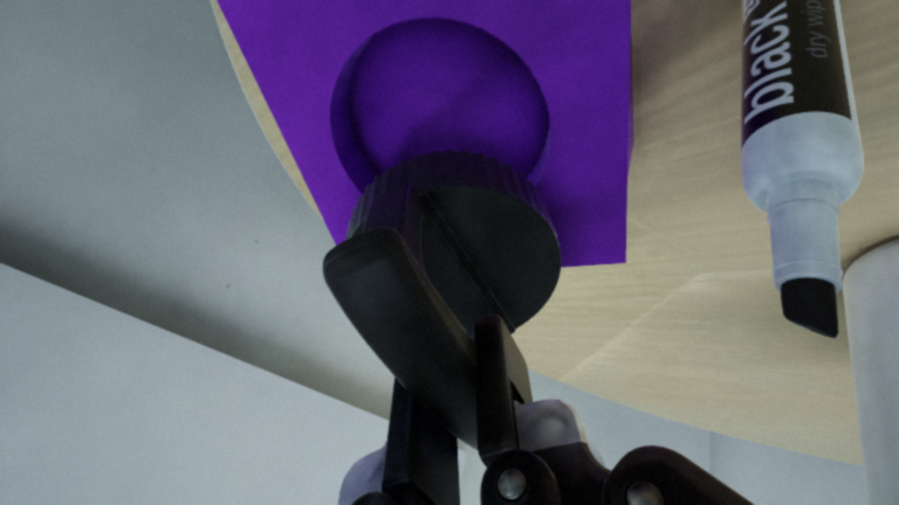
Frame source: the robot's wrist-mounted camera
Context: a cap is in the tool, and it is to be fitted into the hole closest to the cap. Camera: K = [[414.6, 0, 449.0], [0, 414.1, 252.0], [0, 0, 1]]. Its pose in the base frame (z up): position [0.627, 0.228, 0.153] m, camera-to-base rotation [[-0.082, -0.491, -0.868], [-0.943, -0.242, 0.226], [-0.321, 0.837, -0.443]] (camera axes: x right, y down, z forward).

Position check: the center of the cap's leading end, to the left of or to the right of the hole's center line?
Right

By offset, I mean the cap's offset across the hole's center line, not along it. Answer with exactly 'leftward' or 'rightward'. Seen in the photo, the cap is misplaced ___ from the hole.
rightward

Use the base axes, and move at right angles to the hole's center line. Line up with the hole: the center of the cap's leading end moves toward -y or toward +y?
+y

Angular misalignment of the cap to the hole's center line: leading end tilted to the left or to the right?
Left

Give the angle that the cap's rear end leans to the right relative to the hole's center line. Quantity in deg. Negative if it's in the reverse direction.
12.5

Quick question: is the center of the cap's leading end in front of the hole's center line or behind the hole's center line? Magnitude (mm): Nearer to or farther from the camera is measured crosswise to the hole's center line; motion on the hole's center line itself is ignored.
Behind, 28.5 mm

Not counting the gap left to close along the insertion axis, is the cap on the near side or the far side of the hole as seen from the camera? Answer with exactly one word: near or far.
far

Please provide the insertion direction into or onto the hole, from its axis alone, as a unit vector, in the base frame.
[-0.38, 0.16, -0.91]

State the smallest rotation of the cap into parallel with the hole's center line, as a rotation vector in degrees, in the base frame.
[-12, 1, 5]

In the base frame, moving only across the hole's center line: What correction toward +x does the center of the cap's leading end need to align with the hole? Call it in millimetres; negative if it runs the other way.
29.4

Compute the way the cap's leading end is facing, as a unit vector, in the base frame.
[-0.35, 0.38, -0.86]
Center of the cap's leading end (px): [449, 239]
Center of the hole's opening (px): [436, 142]
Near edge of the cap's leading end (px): [483, 152]
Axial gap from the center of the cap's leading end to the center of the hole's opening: 9.2 mm
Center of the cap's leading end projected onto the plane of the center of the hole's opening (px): [453, 224]
